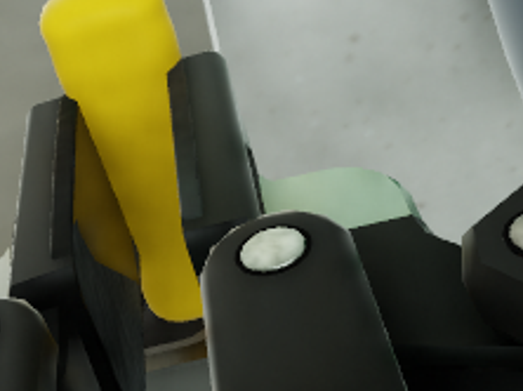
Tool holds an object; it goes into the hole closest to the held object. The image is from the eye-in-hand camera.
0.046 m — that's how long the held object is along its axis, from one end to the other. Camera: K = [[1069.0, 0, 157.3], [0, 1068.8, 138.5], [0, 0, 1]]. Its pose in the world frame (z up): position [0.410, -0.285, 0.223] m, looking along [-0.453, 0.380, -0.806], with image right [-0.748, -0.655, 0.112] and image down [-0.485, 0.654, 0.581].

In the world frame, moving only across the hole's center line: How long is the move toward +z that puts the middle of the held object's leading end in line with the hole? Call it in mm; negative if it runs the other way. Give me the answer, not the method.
-2.7
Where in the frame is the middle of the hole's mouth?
(155, 313)
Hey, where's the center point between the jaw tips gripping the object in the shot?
(150, 144)
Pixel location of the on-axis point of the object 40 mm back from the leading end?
(109, 30)
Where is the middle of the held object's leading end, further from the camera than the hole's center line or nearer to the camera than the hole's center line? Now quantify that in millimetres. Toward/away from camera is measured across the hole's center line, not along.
Nearer, 3.5 mm
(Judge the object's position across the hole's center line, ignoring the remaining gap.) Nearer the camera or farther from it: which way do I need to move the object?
Farther from it.
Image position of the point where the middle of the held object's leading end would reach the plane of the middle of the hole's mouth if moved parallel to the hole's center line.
(208, 313)
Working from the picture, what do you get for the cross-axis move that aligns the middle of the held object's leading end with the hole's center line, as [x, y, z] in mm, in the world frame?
[3.8, 5.7, -2.7]
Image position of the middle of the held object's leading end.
(205, 303)
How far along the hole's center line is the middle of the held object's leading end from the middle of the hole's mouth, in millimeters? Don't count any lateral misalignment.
2.0 mm
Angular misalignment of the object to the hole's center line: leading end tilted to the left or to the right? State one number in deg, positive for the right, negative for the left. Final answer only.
0
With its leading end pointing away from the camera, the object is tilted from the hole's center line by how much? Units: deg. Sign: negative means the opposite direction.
-6
